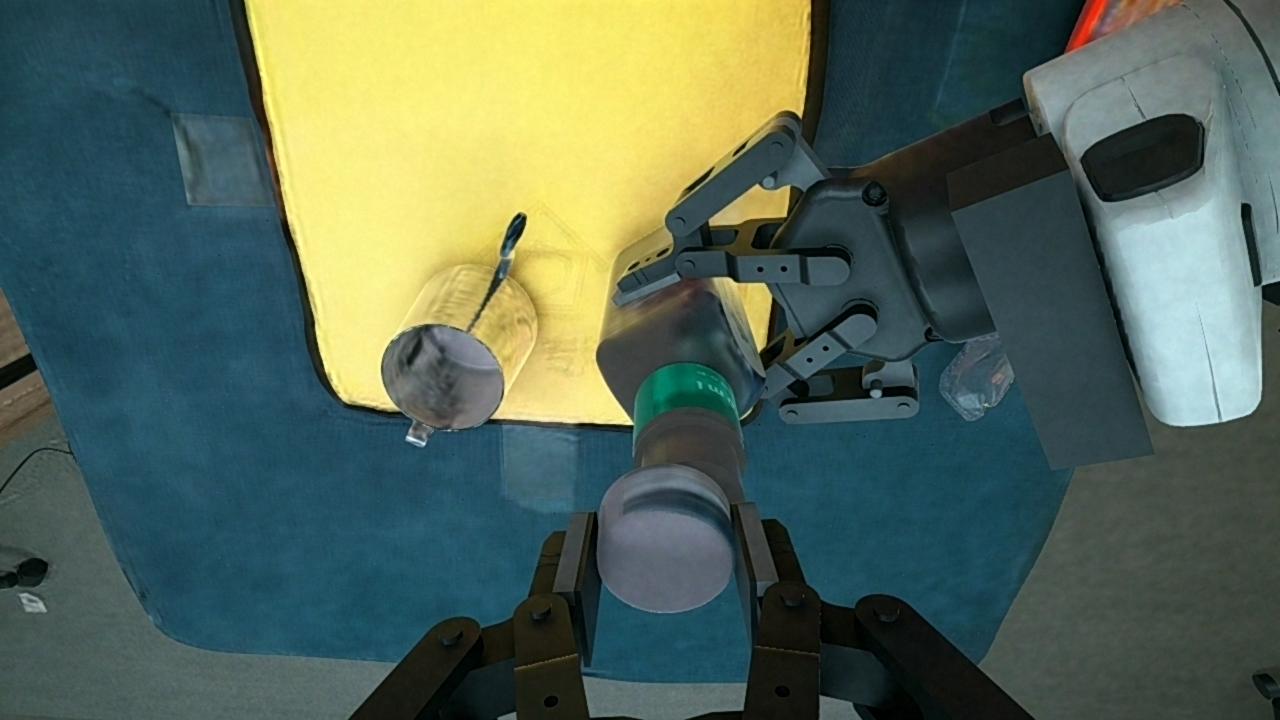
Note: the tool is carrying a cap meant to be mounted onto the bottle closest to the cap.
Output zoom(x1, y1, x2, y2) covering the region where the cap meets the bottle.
zoom(520, 420, 810, 710)
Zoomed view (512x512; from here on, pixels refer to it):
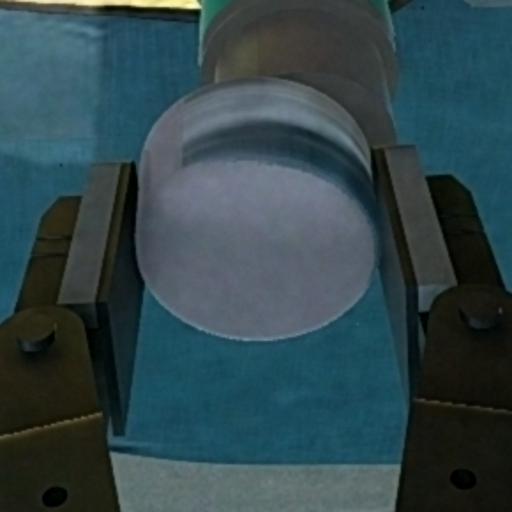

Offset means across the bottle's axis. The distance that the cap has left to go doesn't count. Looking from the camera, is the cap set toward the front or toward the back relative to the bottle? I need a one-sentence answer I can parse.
It is set toward the back.

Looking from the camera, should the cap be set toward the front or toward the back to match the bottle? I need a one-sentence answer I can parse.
It should be set toward the front.

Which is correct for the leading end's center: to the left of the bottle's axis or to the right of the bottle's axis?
left

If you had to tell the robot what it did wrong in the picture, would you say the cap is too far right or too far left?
I'd say it's too far left.

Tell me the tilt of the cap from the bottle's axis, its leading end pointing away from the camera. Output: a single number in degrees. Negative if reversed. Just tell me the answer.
1.4

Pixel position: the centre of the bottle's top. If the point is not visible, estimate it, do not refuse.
(305, 146)

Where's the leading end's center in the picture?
(255, 169)

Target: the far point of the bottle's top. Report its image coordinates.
(307, 216)

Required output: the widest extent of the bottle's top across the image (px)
184 px

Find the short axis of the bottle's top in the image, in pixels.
142 px

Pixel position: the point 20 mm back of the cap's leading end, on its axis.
(258, 255)

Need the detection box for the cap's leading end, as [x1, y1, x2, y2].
[140, 75, 370, 256]

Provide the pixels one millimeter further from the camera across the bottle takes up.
4.5

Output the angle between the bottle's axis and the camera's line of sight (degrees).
40.5°

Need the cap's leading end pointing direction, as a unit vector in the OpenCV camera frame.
[0.01, -0.45, 0.89]

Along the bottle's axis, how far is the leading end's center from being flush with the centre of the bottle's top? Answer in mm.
3.3 mm

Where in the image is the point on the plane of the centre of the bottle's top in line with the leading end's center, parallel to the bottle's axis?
(255, 156)
